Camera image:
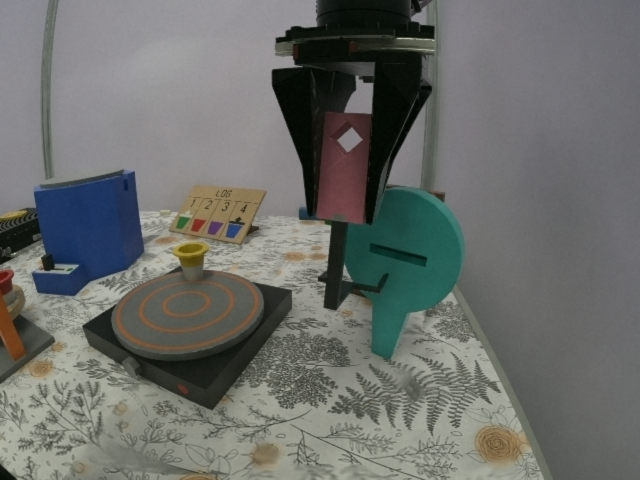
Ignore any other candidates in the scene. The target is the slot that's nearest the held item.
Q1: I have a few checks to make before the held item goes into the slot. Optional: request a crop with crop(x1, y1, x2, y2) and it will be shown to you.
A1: crop(240, 210, 460, 430)
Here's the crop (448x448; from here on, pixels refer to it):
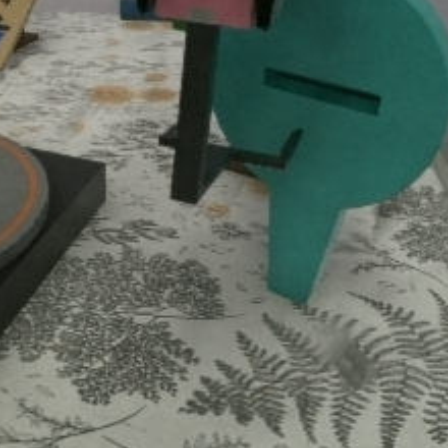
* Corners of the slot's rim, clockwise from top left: (265, 66), (381, 96), (377, 116), (263, 86)
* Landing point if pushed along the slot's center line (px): (270, 105)
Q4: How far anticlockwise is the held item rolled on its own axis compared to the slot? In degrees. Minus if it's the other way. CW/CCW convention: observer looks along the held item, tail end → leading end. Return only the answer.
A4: 1
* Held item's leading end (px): (246, 123)
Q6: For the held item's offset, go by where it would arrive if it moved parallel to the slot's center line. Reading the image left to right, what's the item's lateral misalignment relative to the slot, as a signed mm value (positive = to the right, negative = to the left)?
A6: -22.0 mm
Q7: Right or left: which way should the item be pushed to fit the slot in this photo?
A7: It should be pushed to the right.
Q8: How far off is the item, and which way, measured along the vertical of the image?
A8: 11.1 mm toward the bottom
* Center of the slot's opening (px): (320, 90)
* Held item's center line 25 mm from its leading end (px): (230, 141)
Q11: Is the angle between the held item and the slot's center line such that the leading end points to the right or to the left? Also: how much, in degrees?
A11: 13° left
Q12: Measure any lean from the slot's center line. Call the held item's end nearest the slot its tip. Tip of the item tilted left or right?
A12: Left
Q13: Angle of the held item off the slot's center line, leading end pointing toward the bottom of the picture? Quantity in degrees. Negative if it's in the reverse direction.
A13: 7
